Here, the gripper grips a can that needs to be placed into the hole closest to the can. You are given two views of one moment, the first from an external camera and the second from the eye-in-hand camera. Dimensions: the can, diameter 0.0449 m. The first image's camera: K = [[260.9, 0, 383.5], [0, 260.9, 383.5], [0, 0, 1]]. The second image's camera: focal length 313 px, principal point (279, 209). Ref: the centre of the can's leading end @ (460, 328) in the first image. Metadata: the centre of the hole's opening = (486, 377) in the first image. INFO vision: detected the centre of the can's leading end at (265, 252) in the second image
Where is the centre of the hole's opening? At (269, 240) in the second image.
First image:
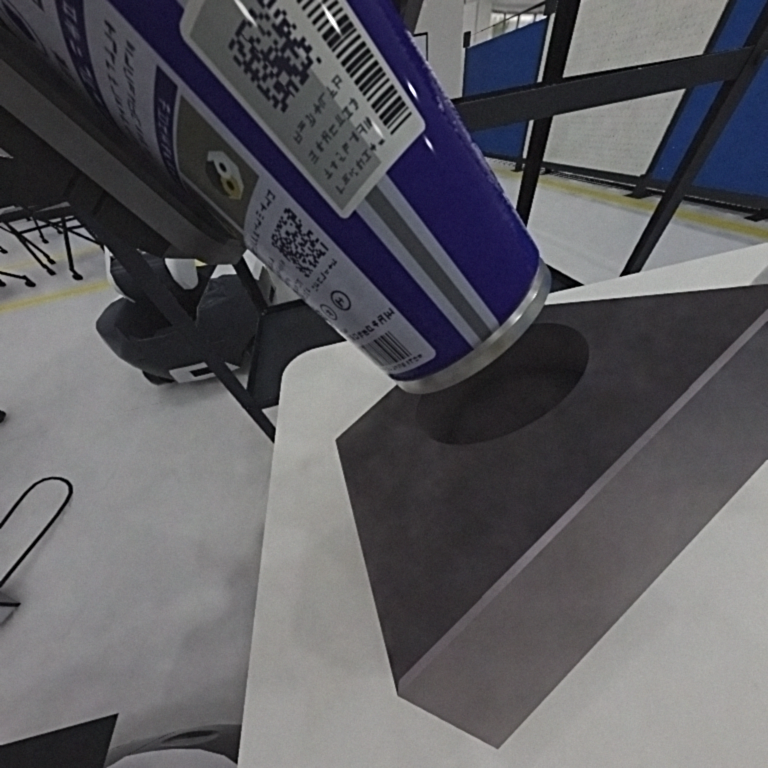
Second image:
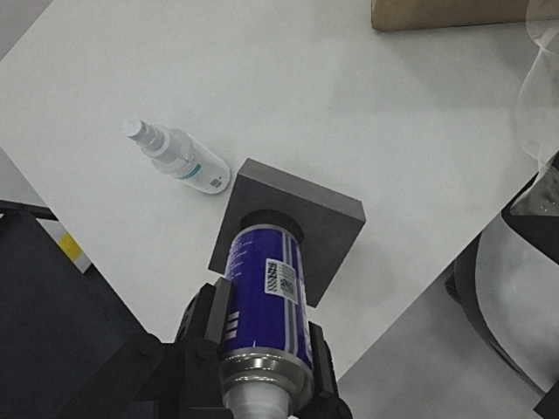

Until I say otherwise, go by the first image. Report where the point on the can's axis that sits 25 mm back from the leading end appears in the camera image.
(396, 251)
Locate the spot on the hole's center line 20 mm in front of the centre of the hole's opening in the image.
(450, 323)
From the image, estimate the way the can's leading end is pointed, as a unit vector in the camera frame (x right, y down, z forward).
[0.69, 0.62, 0.36]
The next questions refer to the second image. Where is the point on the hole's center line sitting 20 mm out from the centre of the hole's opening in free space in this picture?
(264, 257)
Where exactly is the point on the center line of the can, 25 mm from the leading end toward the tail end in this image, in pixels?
(263, 279)
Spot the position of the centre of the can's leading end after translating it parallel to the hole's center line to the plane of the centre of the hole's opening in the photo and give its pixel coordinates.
(269, 238)
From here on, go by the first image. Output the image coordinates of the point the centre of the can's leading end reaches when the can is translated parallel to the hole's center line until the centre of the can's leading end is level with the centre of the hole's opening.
(492, 377)
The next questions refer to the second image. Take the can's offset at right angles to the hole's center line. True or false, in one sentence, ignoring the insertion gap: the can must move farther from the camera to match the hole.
True, it must move farther from the camera.
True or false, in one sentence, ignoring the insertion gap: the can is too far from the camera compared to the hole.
False, it is not too far from the camera.
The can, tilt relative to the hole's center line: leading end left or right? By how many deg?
8 deg left
